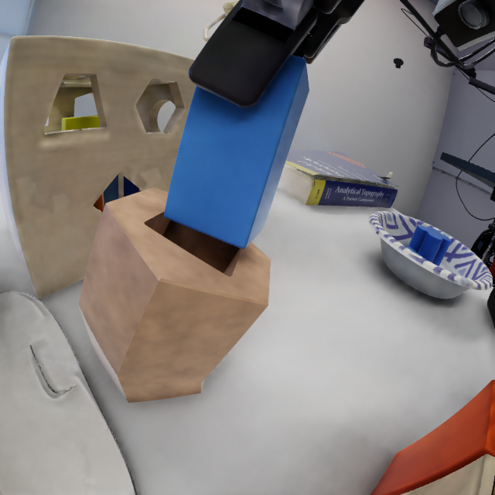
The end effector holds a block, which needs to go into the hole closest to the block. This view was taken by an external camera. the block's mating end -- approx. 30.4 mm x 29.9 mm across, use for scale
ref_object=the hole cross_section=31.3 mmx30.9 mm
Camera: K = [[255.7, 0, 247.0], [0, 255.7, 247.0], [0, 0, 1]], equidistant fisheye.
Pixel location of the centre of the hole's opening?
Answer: (200, 234)
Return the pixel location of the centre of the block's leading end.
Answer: (218, 223)
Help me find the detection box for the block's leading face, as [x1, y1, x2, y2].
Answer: [162, 205, 264, 251]
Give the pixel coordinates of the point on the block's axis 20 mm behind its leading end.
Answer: (233, 171)
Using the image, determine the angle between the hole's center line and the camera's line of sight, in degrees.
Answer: 66
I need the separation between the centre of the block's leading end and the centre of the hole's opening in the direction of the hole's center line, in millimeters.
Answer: 4
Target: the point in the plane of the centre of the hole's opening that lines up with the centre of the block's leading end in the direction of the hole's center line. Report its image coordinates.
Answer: (212, 233)
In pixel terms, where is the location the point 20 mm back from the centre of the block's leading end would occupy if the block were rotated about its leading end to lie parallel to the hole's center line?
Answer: (246, 177)
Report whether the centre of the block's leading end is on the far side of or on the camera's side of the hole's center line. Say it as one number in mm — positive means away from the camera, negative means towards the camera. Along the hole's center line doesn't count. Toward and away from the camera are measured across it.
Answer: 7
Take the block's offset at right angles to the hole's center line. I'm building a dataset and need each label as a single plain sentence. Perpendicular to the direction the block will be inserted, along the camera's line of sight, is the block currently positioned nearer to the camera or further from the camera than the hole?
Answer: It is positioned further from the camera.
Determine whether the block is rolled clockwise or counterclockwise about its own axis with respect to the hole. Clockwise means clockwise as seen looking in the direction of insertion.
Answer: Clockwise
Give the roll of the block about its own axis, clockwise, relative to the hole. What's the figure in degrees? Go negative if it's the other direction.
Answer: 10
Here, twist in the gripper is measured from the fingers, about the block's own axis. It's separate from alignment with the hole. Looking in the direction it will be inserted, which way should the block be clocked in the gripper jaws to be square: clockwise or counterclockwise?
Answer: Counterclockwise
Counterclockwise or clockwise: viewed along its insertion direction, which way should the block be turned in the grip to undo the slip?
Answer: It should be turned counterclockwise in the grip.
